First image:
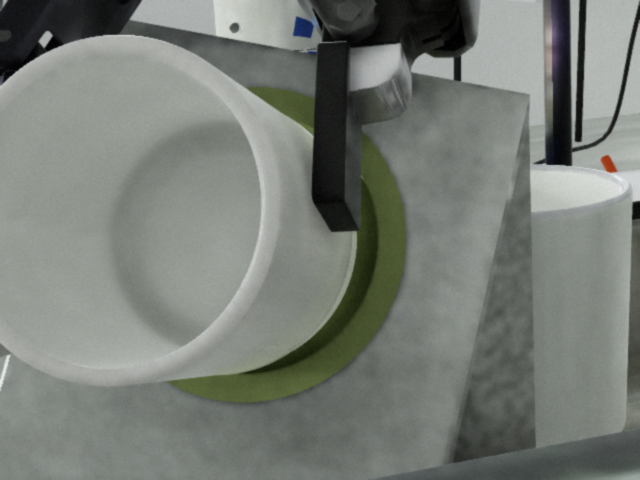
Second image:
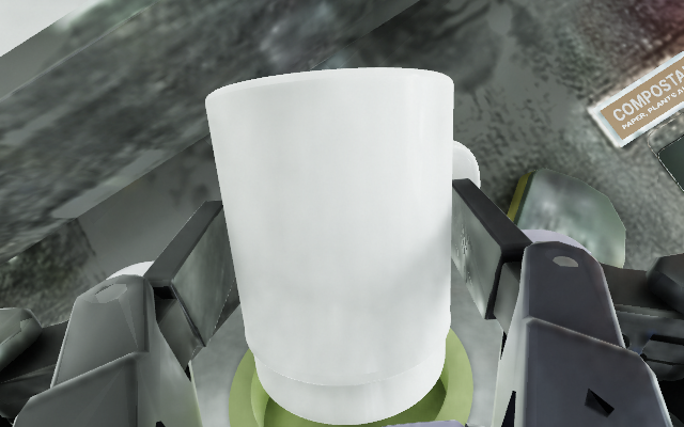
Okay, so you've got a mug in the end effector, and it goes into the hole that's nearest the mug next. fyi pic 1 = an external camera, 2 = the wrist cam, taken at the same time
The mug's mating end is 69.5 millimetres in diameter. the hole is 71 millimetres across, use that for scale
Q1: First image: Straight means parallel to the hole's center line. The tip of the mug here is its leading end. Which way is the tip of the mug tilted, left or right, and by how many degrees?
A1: Right, 4 degrees
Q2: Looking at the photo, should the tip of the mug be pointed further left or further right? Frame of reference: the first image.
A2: It should be pointed further left.
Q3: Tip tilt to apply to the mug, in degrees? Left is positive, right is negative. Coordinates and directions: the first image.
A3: +4°
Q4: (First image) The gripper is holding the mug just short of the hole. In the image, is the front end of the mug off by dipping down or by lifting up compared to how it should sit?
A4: up
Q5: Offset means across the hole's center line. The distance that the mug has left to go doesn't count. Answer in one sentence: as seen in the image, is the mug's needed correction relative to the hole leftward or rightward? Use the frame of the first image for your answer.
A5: Its needed correction is rightward.
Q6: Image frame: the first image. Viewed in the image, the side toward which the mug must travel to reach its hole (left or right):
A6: Right
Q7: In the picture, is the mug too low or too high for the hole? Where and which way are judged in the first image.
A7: It's too low in the picture.
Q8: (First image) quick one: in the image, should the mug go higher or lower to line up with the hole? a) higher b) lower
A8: a
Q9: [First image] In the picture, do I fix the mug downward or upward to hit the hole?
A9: Fix it upward in the picture.
